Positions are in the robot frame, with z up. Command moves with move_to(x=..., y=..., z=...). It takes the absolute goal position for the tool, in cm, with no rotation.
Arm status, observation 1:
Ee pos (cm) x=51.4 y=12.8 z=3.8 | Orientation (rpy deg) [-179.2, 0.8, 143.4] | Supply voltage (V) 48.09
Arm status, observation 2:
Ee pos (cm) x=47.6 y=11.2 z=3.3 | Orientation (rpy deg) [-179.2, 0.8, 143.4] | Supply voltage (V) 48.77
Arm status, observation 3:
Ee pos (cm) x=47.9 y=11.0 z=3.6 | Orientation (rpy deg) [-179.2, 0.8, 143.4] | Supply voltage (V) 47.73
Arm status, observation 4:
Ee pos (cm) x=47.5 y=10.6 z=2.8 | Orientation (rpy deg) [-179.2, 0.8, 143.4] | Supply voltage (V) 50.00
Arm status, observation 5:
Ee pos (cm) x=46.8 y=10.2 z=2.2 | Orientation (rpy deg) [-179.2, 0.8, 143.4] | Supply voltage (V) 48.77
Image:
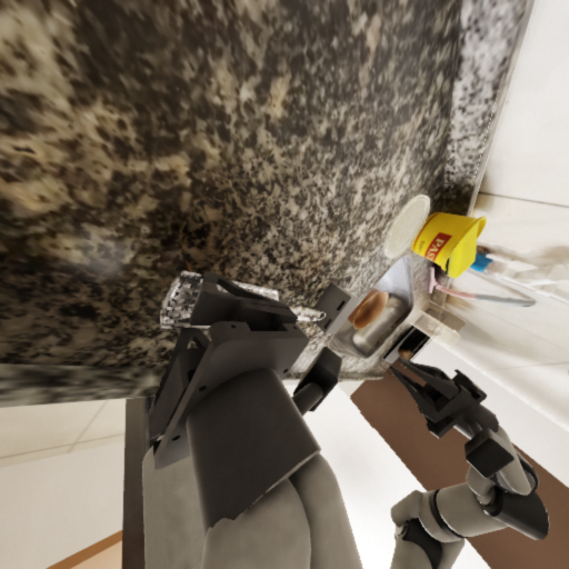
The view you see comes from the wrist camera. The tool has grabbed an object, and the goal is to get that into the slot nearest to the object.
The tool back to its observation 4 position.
move_to(x=47.5, y=10.6, z=2.8)

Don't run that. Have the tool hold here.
move_to(x=46.8, y=10.2, z=2.2)
